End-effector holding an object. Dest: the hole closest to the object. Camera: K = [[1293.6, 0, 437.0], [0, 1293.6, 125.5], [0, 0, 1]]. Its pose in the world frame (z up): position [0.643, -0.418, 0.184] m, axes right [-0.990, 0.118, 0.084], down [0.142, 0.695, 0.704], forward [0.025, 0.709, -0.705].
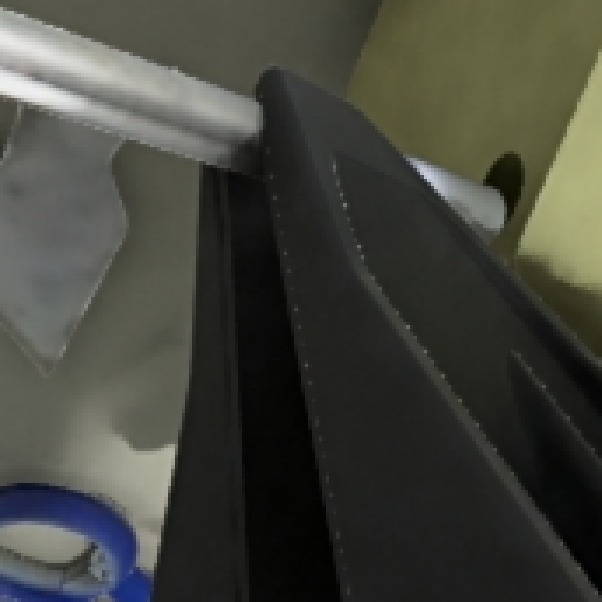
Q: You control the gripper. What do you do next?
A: Swing the object's rear end 20° away from the viewer, pivoting on its leading end. Move the object 3.3 mm toward the top of the picture and 2.7 mm away from the viewer. Then slide it straight in.

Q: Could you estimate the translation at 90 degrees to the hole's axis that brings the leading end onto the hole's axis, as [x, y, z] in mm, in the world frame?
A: [-0.4, -0.5, -4.2]

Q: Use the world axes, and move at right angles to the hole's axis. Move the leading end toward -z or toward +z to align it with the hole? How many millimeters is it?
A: -z, 4.2 mm

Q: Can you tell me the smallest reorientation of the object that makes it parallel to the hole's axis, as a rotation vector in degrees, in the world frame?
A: [9, 11, 13]
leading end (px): (482, 215)
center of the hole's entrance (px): (500, 192)
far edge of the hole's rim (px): (481, 186)
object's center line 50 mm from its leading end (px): (124, 96)
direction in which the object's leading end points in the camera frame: [0.67, 0.26, 0.70]
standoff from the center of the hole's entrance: 2.7 mm
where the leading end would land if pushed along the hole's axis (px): (501, 222)
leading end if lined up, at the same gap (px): (480, 185)
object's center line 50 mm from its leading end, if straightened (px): (66, 74)
